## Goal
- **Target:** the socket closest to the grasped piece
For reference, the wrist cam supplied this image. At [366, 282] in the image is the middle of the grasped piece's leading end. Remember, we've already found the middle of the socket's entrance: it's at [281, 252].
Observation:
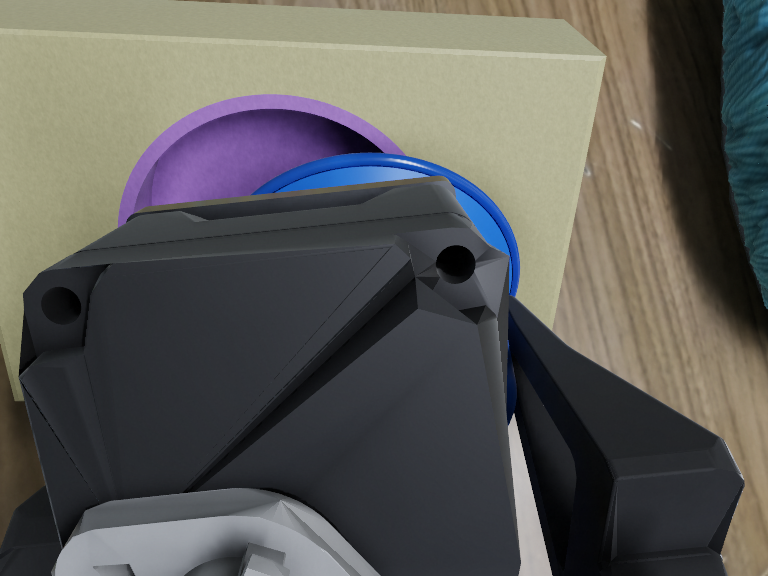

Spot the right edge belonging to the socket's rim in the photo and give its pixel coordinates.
[425, 264]
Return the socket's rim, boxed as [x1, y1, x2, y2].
[132, 108, 426, 369]
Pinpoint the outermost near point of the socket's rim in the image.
[287, 109]
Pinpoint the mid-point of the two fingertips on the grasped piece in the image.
[368, 328]
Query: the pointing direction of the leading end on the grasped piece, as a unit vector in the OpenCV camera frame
[-0.05, -0.66, 0.75]
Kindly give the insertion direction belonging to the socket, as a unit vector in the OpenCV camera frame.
[-0.03, -0.51, 0.86]
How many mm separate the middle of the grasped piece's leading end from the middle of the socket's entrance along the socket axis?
15 mm
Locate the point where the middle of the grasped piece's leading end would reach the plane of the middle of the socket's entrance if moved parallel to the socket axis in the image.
[366, 255]
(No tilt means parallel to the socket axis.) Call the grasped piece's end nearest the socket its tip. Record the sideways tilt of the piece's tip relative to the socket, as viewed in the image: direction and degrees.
Left, 3°
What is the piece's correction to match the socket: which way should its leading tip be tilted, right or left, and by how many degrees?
Right, 3 degrees
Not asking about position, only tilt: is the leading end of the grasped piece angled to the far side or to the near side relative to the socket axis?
Near side
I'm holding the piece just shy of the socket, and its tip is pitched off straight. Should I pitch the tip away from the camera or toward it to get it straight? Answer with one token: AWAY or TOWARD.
AWAY
